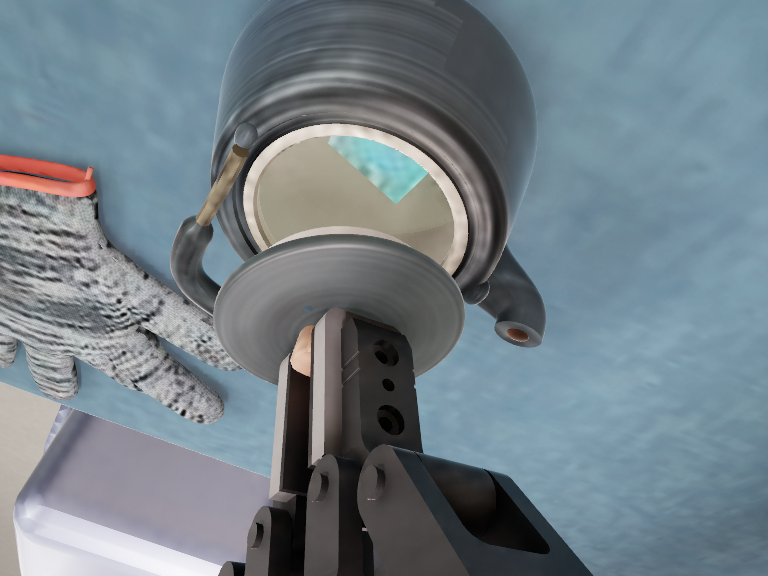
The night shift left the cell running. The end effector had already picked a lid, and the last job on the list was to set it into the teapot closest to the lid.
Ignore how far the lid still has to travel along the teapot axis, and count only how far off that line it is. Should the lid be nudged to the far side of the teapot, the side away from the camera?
No

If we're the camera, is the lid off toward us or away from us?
away from us

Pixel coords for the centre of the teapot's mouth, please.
(353, 227)

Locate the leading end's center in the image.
(340, 292)

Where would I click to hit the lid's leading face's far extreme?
(322, 345)

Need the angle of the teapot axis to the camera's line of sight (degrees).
41

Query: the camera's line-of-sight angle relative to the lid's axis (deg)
50

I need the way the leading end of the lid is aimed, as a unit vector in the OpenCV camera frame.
[-0.06, -0.76, 0.65]

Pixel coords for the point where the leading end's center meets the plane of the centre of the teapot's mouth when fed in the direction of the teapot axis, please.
(351, 259)

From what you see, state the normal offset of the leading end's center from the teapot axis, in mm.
11.5
